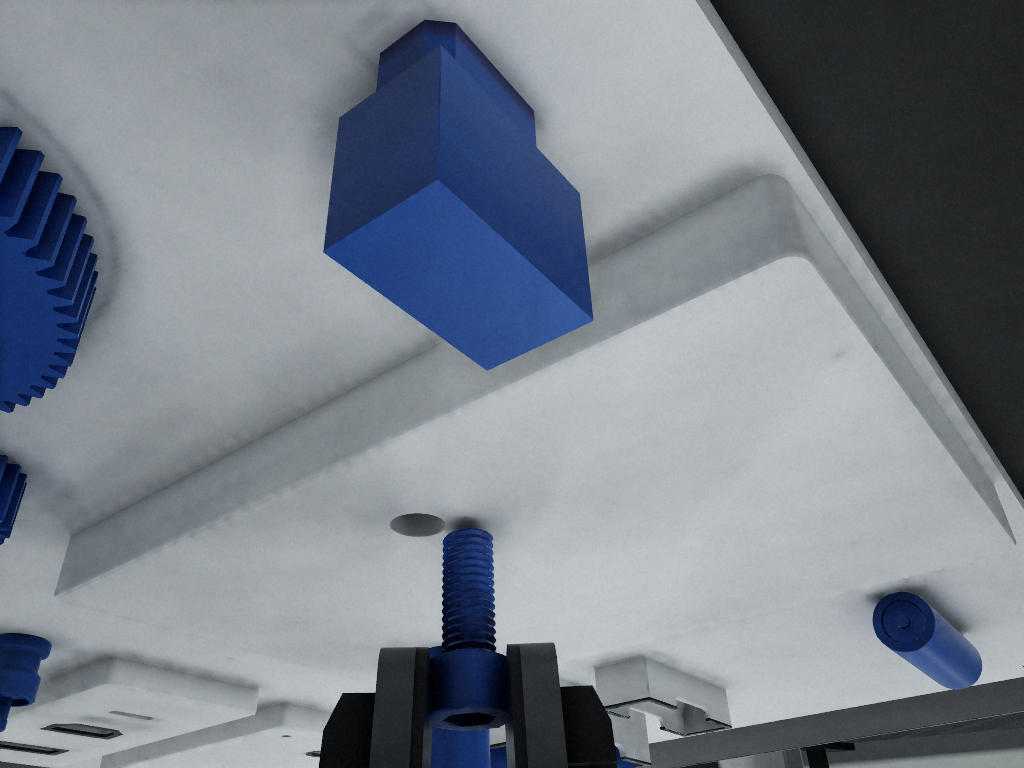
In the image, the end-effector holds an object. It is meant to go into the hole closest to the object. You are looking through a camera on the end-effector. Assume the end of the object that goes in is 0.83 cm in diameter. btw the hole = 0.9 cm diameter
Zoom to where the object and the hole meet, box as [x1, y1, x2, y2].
[310, 440, 620, 750]
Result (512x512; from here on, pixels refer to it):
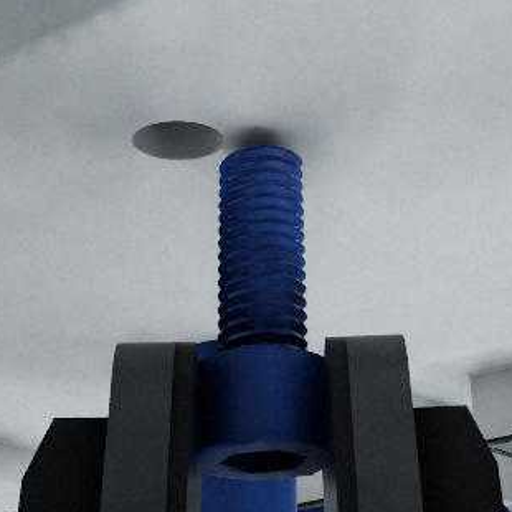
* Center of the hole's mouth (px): x=178, y=142
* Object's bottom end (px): x=260, y=161
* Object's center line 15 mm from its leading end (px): x=260, y=309
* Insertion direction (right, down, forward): [-0.03, -0.83, 0.56]
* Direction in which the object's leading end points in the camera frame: [-0.03, -0.80, 0.59]
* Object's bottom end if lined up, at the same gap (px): x=177, y=163
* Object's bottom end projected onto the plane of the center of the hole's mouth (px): x=260, y=140
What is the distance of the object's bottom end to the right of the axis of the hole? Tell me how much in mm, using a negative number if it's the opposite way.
8.2
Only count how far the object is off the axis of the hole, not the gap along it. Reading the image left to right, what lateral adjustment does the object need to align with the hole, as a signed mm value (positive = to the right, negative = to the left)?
-8.2 mm
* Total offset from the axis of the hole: 8.3 mm
